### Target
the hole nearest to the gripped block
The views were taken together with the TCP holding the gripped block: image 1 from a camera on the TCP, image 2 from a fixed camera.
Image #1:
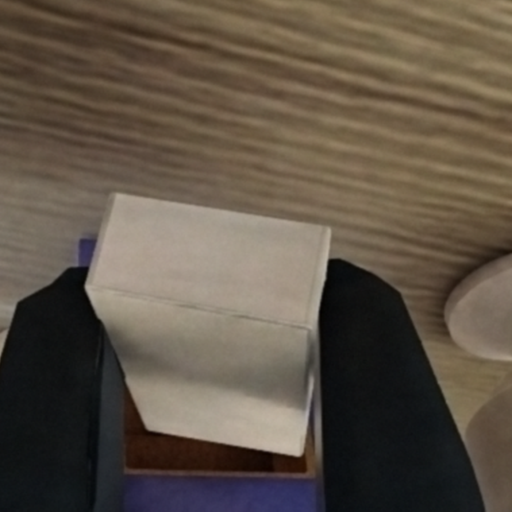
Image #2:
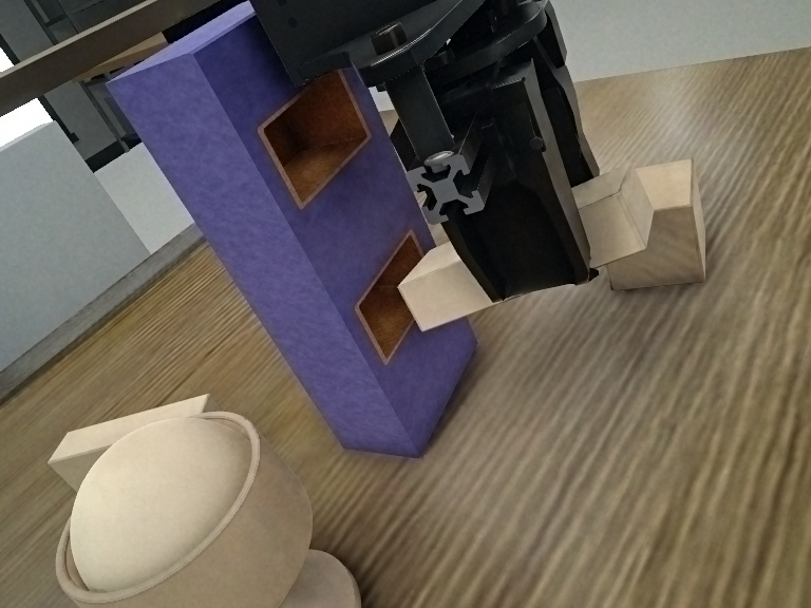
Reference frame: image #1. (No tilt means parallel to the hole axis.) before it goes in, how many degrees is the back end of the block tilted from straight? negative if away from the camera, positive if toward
+16°
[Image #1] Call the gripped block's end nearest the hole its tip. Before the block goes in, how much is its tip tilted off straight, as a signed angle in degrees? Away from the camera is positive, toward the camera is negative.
+16°
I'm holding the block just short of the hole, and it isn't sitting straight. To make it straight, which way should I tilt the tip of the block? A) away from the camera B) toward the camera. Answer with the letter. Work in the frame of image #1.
B
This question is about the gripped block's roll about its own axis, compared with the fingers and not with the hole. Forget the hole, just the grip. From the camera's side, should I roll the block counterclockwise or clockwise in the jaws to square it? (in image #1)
counterclockwise
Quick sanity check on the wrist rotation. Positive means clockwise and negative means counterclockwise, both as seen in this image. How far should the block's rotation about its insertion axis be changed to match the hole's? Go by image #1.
-14°
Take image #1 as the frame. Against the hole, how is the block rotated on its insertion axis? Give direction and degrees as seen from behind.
Clockwise 14°
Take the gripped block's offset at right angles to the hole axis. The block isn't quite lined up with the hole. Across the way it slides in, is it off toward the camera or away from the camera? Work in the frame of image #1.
toward
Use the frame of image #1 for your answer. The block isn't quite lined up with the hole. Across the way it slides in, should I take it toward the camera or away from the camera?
away
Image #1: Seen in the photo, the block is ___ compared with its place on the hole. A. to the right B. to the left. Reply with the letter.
A
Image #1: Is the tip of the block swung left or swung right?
It's swung right.
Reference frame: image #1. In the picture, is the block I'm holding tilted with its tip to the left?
No
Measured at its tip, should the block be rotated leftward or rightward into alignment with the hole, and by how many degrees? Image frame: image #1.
Leftward, 8°
